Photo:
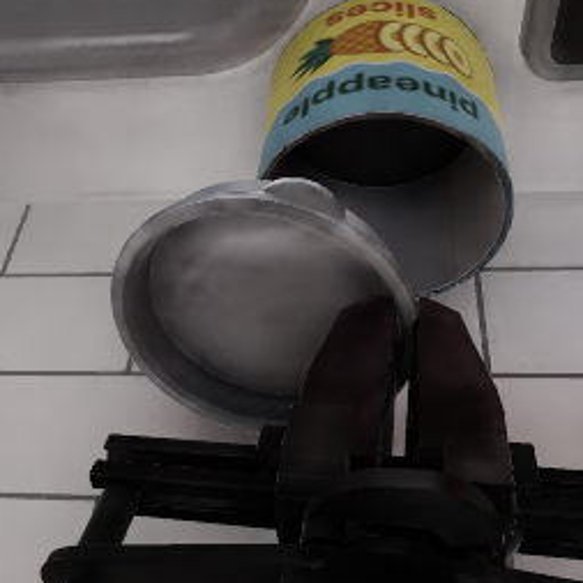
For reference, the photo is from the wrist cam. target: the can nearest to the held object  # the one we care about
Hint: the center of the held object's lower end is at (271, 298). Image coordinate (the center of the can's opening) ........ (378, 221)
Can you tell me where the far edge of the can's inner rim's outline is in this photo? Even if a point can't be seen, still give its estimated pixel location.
(367, 300)

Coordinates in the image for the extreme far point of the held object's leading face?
(269, 390)

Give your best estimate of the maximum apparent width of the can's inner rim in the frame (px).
247 px

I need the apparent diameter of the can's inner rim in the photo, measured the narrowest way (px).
180 px

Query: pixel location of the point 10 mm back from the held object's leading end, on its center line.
(261, 328)

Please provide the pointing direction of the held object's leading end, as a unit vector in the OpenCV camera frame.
[0.17, -0.66, 0.73]

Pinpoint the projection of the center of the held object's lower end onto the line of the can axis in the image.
(378, 314)

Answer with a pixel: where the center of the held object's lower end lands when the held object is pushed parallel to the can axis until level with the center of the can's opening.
(282, 206)

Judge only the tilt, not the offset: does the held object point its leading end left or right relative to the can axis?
Right

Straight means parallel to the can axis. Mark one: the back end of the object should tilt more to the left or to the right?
right

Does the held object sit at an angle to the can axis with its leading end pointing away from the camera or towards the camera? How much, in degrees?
Away, 10°

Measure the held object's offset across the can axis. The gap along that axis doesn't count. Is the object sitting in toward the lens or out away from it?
in

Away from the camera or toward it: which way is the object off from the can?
toward

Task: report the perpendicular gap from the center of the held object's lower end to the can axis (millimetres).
24.0 mm
